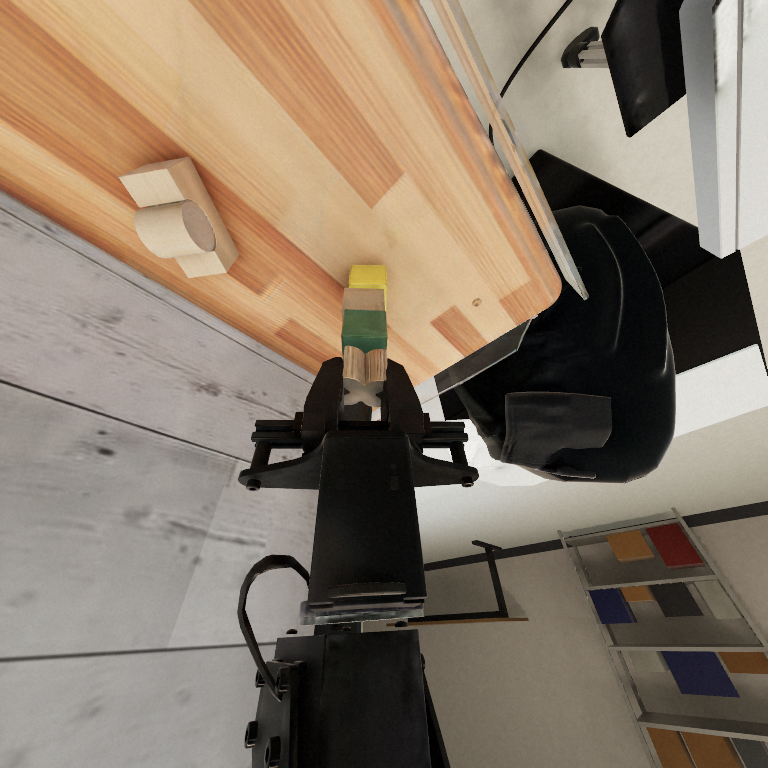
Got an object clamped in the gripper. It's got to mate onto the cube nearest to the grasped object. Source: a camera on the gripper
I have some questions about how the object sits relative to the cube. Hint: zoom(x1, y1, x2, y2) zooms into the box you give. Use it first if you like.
zoom(310, 290, 440, 420)
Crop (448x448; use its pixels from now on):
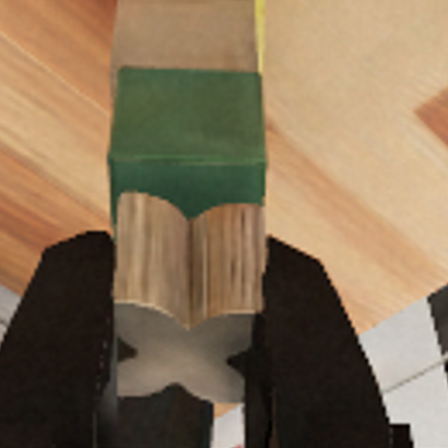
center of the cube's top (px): x=187, y=220
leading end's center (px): x=184, y=247
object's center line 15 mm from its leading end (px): x=183, y=312
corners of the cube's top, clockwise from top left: x=105, y=156, x=268, y=161, x=258, y=275, x=113, y=272
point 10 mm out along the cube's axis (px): x=186, y=257
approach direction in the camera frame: [-0.03, -0.75, 0.66]
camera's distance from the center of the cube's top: 18.3 cm

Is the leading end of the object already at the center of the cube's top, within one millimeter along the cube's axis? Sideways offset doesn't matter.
no
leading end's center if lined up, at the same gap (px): x=185, y=270
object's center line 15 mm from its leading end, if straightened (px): x=182, y=311

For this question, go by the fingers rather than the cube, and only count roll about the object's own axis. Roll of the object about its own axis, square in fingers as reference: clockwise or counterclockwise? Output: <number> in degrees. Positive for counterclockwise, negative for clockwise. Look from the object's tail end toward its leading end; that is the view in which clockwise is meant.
-4

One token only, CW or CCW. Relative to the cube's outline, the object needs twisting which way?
CCW

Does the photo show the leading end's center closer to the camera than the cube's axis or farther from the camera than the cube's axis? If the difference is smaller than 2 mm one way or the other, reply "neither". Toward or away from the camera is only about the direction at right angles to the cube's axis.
closer

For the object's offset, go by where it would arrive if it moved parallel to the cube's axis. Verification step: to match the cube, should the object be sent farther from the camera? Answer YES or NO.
YES

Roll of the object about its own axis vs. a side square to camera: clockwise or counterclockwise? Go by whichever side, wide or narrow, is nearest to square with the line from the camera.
clockwise

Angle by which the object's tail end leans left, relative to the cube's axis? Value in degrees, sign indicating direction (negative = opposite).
0
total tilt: 1°
